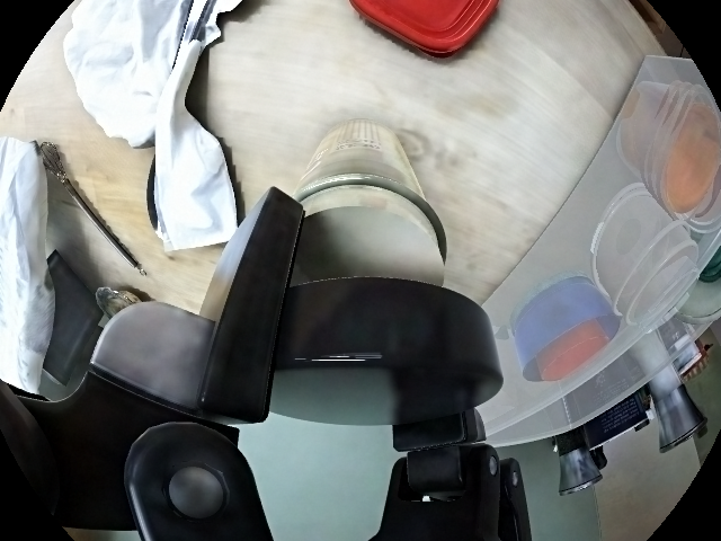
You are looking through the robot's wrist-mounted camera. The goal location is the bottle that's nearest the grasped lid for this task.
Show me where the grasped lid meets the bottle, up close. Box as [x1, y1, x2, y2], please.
[190, 140, 590, 540]
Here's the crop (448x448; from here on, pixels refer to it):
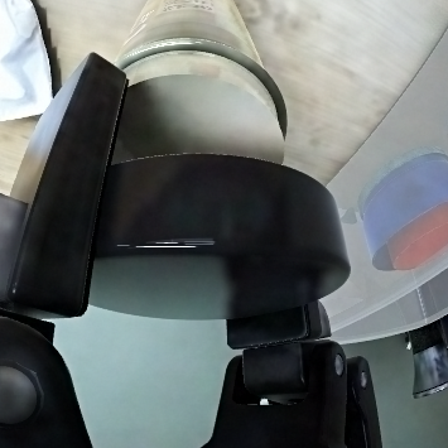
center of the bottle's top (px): (184, 164)
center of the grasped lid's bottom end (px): (197, 239)
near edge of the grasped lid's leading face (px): (203, 151)
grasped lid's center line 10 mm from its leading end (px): (196, 293)
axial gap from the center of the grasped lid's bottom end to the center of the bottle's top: 19.8 mm
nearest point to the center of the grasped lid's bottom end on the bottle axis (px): (182, 241)
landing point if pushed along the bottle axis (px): (196, 162)
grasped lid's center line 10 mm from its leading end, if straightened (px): (196, 291)

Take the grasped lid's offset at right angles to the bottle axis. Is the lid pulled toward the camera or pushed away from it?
pulled

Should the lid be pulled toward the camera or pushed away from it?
pushed

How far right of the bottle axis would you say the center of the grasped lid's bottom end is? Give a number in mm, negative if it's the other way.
+2.7

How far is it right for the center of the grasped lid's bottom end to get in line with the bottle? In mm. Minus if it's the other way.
-2.7

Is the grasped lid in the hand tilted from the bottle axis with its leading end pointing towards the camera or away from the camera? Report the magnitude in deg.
towards, 8°

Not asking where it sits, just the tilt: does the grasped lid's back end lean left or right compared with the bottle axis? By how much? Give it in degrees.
0°
